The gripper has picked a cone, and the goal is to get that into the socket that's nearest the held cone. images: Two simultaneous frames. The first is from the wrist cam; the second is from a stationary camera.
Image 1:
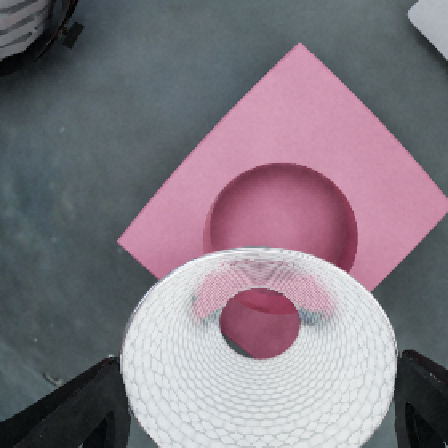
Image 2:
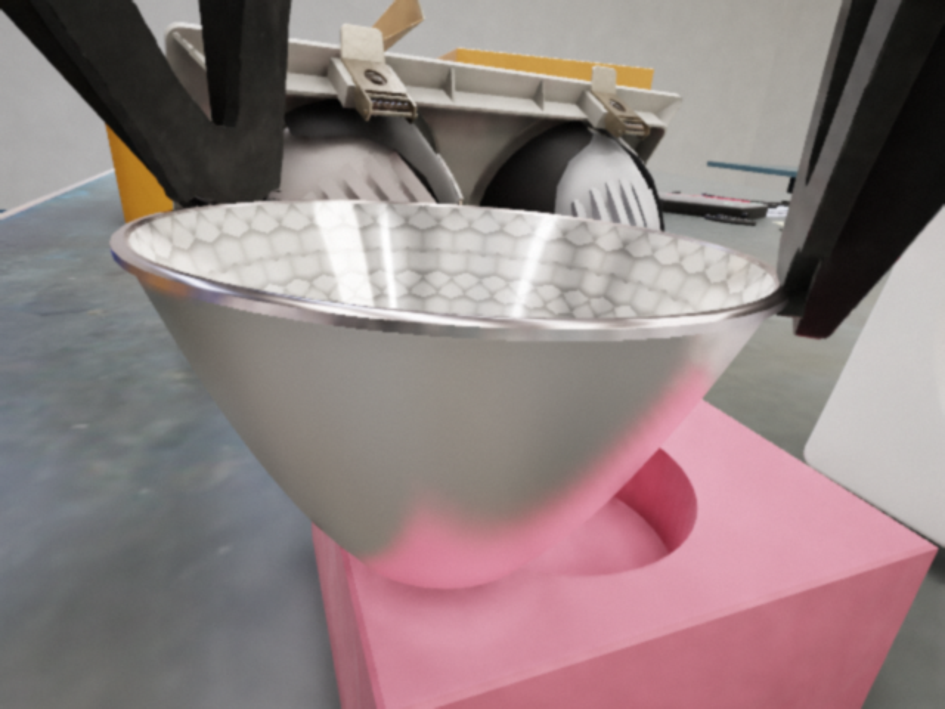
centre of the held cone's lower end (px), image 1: x=259, y=324
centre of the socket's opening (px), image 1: x=281, y=241
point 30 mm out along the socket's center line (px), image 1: x=288, y=267
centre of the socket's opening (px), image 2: x=547, y=469
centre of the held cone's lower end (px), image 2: x=442, y=513
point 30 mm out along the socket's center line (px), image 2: x=568, y=319
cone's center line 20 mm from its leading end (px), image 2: x=450, y=390
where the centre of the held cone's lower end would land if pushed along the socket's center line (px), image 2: x=440, y=545
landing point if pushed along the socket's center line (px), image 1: x=259, y=317

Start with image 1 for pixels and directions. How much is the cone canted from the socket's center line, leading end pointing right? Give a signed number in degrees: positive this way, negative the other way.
0

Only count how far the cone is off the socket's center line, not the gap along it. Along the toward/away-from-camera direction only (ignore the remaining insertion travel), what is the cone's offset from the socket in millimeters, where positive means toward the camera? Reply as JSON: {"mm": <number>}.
{"mm": -27.4}

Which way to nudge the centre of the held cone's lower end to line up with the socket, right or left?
right

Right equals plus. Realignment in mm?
10.1 mm

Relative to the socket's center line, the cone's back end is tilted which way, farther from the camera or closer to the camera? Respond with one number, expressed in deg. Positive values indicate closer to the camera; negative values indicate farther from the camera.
2

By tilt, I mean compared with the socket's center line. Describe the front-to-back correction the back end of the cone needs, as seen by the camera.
Leaning away from the camera

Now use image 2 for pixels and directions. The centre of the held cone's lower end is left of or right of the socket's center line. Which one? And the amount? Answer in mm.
16.6 mm left

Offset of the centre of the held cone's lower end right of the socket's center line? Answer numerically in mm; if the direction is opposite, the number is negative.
-16.6
